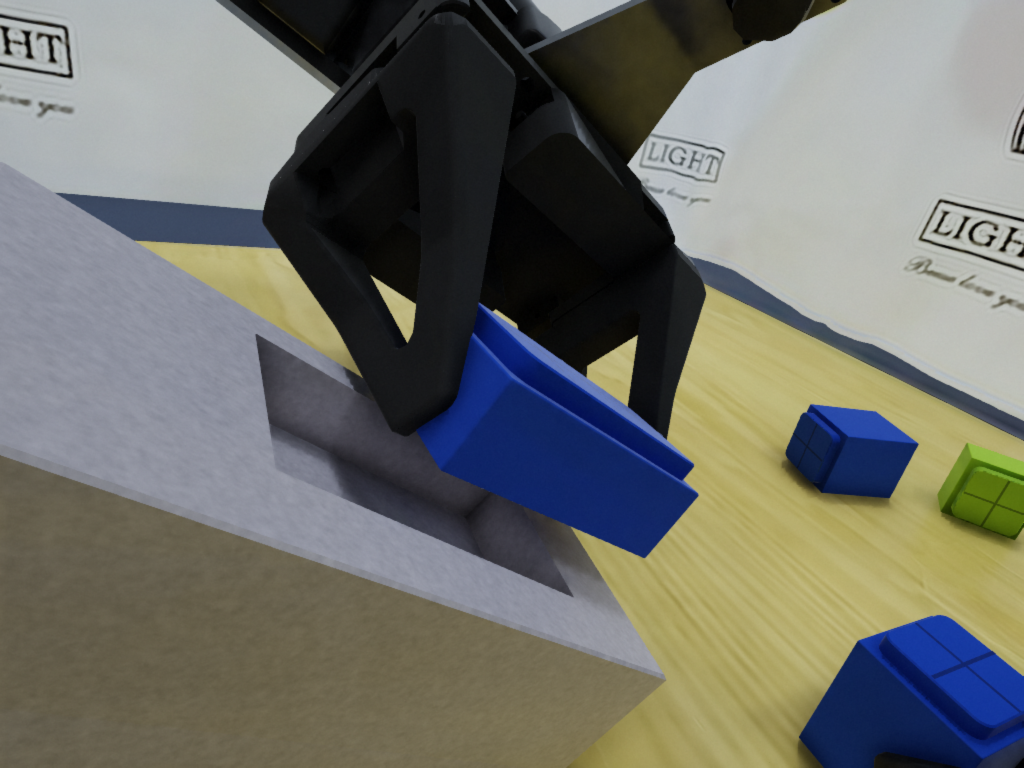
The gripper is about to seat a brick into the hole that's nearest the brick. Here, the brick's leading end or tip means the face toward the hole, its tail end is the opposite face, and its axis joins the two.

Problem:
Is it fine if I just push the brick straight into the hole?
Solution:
No. Swing the brick's tail end 6 degrees right, pivoting on its leading end. Move the brick 14 mm left and 21 mm towards the camera. Then push it straight in.
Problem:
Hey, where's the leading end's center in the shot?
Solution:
(522, 474)
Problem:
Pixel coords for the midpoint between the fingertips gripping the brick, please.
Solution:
(542, 477)
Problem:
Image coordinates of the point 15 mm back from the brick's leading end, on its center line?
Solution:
(565, 420)
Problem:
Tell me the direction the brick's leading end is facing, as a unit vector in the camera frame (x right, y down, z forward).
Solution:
[-0.61, 0.78, 0.13]
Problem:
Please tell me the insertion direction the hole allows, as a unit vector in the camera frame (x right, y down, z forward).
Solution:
[-0.69, 0.71, 0.16]
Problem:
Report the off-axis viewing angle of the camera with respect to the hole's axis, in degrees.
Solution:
70
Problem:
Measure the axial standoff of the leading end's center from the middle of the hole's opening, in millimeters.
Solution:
8
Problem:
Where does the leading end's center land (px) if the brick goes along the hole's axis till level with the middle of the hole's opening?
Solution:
(498, 499)
